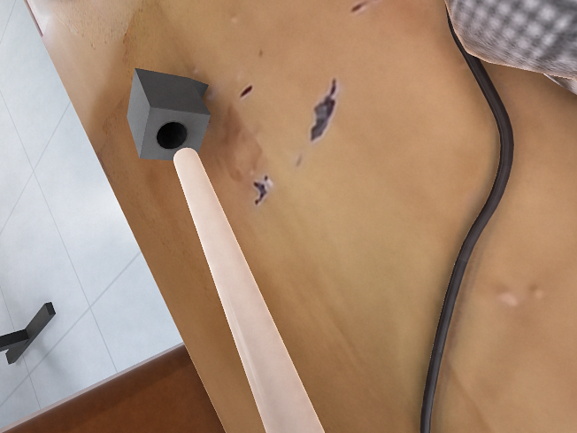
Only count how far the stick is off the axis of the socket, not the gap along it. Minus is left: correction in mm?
-1.6 mm
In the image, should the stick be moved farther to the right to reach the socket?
No
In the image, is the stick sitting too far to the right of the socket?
Yes
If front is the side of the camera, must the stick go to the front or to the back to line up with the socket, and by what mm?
To the front, 2.2 mm.
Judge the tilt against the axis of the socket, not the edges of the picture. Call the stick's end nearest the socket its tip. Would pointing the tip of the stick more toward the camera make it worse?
No
